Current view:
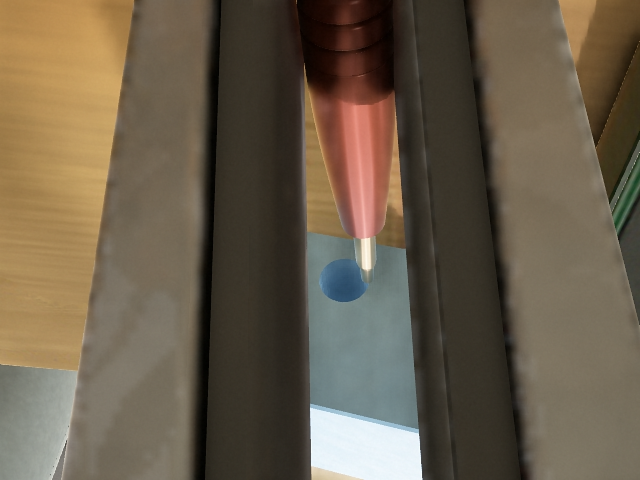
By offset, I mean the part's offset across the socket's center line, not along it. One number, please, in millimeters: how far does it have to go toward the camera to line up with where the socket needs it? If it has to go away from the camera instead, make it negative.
-1.9 mm
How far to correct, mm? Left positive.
4.2 mm
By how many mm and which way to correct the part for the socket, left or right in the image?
4.2 mm left
